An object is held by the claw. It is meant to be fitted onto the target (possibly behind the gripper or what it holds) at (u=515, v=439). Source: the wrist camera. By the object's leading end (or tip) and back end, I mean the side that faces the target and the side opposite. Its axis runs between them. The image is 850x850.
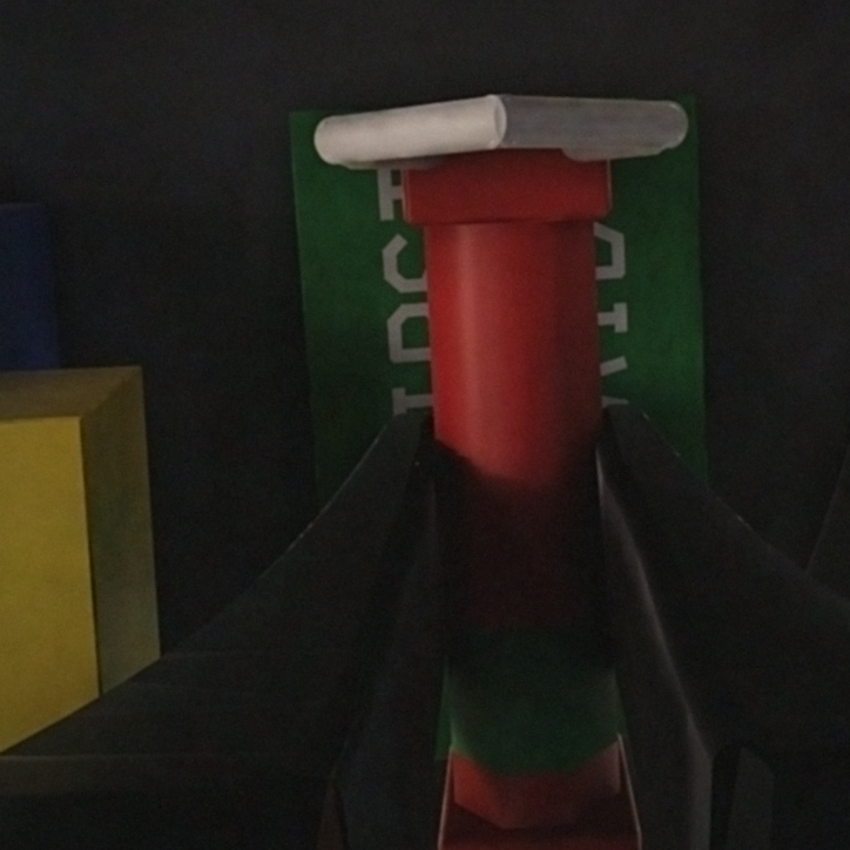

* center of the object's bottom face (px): (522, 478)
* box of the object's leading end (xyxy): [417, 122, 623, 825]
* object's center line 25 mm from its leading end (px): (524, 542)
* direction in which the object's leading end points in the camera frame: [-0.03, -0.04, 1.00]
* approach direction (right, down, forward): [-0.13, -0.11, 0.98]
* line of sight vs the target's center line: 18°
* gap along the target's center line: 1.89 cm
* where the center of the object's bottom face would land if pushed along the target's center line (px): (507, 435)
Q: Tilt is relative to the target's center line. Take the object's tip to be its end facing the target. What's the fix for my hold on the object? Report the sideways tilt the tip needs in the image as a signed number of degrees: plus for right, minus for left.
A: -4°
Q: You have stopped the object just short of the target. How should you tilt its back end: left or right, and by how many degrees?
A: Right, 4°
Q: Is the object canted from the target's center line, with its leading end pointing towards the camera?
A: no
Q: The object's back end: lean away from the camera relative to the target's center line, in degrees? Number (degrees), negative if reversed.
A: -6
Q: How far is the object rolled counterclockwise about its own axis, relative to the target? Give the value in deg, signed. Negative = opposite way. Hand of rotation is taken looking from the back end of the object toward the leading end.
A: 0
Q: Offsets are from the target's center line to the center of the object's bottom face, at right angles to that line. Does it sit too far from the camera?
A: No.
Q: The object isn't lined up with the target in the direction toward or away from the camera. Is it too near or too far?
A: Too near
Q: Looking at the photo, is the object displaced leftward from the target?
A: Yes
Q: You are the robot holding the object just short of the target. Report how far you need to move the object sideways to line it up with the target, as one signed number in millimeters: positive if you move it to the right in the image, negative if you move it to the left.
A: +0.9 mm
